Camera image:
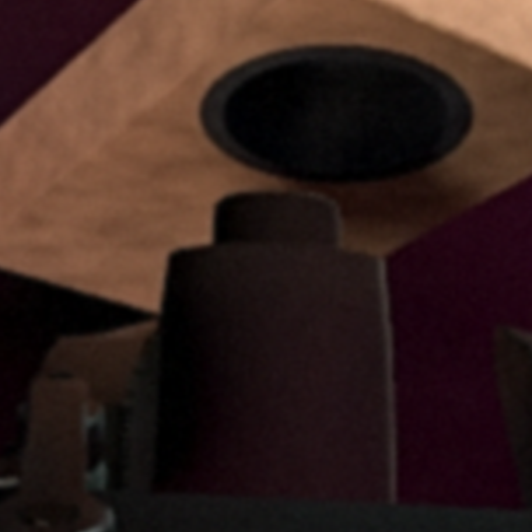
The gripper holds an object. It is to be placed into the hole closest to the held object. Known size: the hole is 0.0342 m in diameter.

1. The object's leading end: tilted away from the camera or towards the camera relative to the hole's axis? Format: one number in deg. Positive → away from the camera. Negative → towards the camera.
-17
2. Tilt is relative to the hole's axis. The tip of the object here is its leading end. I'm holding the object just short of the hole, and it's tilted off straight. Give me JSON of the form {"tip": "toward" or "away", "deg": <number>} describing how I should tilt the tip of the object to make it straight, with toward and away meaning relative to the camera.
{"tip": "away", "deg": 17}
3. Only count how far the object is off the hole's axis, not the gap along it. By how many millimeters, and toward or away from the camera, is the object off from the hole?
5.7 mm away from the camera.
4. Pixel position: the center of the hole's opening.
(335, 119)
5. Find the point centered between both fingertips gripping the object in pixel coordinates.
(334, 340)
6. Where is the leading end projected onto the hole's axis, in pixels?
(335, 183)
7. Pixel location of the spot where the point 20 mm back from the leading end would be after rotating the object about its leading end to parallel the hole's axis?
(273, 325)
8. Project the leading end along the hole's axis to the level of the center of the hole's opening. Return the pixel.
(279, 137)
